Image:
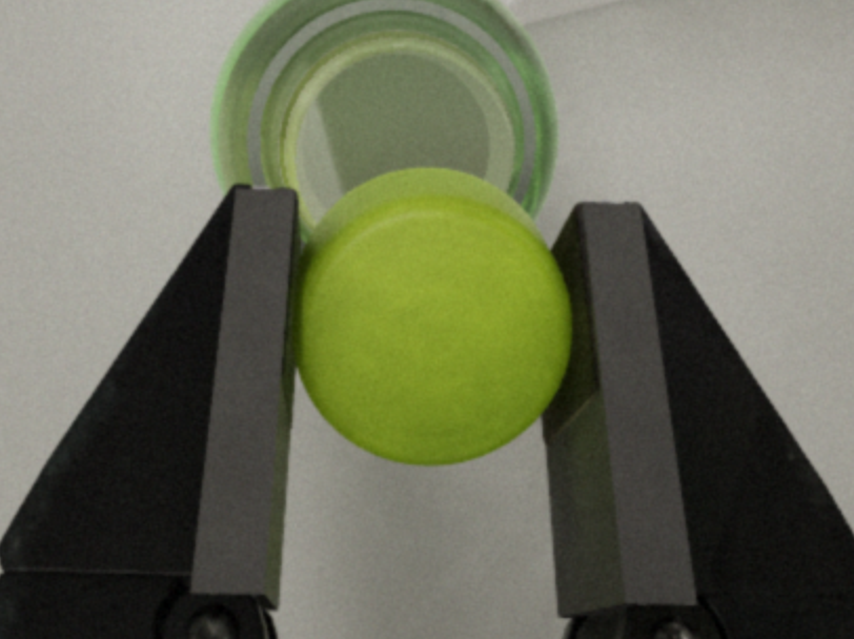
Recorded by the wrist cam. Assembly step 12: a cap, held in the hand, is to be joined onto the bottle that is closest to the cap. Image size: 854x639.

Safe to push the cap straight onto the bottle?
No. Tilt the cap's rear end 7.7° toward the top of the picture, pivoting on its leading end. Shift the cap 2 mm to the left and 15 mm toward the top of the picture. Then guide it straight on.
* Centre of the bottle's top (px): [404, 159]
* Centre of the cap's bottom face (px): [425, 294]
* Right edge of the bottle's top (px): [513, 159]
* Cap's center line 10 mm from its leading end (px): [432, 329]
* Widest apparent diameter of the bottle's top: 219 px
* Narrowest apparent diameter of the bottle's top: 216 px
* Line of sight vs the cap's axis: 21.6°
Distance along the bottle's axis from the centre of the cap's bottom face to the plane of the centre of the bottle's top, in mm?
Hard to tell when looking along the axis: roughly 0 to 8 mm. A side view would settle it.
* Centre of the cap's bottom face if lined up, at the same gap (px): [405, 161]
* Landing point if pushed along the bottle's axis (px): [423, 289]
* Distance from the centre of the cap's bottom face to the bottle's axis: 15 mm
